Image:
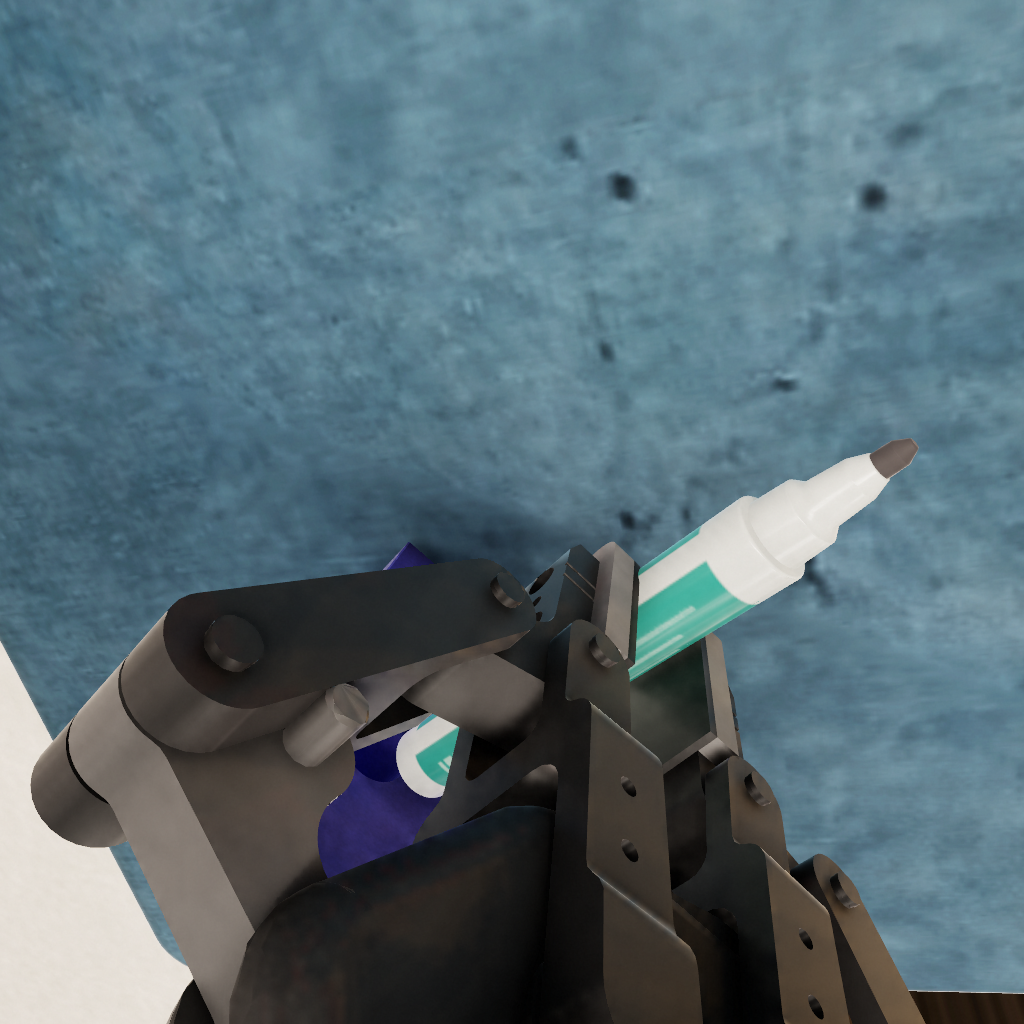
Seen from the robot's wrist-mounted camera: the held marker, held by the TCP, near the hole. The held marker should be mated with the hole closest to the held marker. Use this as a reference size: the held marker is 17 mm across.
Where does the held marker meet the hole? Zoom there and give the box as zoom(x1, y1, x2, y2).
zoom(260, 700, 510, 950)
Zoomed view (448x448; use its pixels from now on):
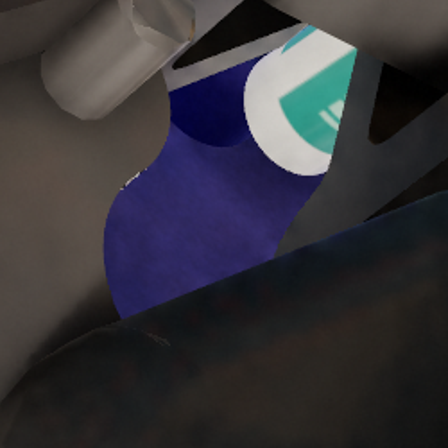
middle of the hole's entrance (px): (206, 85)
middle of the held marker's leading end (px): (296, 113)
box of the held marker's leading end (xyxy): [242, 52, 347, 176]
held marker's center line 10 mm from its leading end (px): (340, 84)
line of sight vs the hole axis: 46 deg
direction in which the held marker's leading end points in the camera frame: [-0.63, 0.54, 0.57]
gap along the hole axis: 11.8 mm
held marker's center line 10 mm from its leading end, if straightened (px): (340, 74)
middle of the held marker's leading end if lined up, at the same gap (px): (254, 41)
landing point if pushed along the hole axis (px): (245, 156)

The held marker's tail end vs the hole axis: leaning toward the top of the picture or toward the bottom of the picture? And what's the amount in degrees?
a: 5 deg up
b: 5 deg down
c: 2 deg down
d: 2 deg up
b

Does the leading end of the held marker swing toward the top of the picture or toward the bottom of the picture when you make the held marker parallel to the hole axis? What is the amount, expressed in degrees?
down, 5 deg

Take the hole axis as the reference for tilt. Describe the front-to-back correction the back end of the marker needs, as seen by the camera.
Leaning away from the camera

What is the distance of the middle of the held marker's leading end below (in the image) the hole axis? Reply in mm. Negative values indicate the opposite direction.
10.9
